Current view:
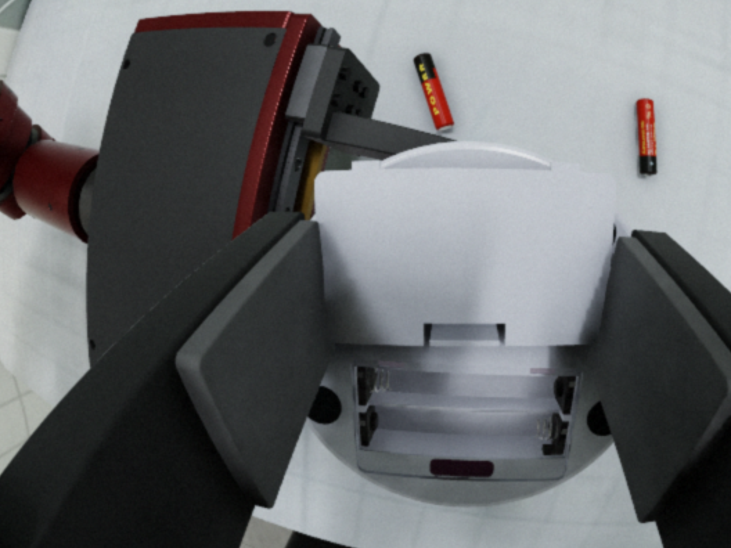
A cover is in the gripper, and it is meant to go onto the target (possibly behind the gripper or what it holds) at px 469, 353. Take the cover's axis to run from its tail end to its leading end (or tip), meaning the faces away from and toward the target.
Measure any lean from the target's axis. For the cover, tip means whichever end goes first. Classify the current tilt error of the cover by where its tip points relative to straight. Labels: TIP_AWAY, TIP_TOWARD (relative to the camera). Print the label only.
TIP_TOWARD
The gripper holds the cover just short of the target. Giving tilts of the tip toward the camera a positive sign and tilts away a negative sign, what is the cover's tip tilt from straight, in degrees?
+6°
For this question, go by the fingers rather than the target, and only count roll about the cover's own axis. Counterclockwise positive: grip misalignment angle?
+3°
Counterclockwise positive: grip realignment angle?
-3°
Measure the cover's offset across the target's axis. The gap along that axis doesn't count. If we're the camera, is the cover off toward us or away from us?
toward us
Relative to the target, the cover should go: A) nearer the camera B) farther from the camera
B
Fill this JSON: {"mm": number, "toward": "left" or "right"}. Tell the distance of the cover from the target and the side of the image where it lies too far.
{"mm": 0.6, "toward": "left"}
